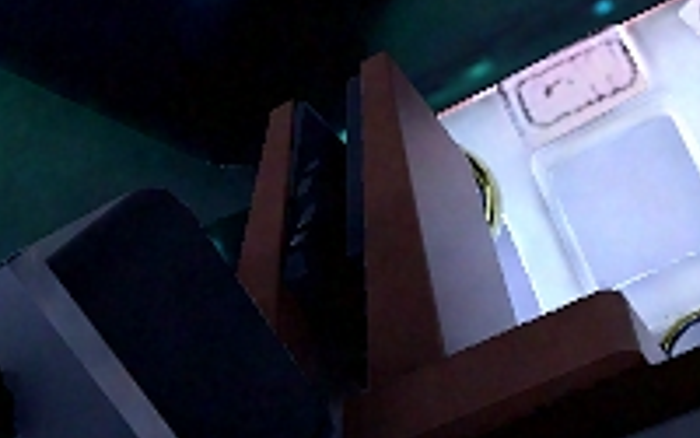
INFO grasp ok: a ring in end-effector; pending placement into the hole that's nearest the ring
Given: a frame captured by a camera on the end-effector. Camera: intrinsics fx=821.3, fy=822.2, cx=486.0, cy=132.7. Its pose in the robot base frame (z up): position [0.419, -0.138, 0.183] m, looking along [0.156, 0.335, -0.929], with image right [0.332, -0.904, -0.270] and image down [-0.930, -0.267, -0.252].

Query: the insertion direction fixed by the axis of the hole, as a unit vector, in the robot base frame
[0.00, 0.00, -1.00]
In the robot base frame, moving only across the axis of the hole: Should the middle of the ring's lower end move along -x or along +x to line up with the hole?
-x
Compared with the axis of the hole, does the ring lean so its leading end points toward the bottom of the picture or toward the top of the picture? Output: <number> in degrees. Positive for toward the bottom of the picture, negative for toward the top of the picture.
-8.8
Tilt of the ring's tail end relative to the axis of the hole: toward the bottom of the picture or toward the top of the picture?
Down
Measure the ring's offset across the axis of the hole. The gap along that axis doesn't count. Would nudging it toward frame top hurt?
Yes
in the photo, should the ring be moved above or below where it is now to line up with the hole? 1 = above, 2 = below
2
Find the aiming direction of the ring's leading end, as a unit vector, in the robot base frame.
[0.16, 0.06, -0.99]
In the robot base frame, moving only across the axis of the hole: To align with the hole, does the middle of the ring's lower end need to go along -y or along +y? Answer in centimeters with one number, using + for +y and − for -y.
-0.39
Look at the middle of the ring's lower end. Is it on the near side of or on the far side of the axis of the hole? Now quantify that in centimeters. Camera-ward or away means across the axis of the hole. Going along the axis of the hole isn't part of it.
0.43 cm to the far side
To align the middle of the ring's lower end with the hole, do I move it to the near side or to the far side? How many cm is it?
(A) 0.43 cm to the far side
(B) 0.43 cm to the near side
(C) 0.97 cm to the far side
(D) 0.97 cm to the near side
B
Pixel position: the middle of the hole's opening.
[447, 276]
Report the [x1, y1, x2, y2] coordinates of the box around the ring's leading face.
[379, 142, 504, 275]
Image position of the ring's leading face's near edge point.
[501, 231]
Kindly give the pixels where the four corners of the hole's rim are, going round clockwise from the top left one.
[357, 239], [487, 176], [546, 317], [406, 380]
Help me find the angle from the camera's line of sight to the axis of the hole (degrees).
19.1
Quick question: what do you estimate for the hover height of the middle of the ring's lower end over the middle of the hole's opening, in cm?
0.48
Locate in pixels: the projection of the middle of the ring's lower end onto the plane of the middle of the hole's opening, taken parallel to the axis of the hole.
[449, 212]
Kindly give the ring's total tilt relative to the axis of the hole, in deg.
9.6
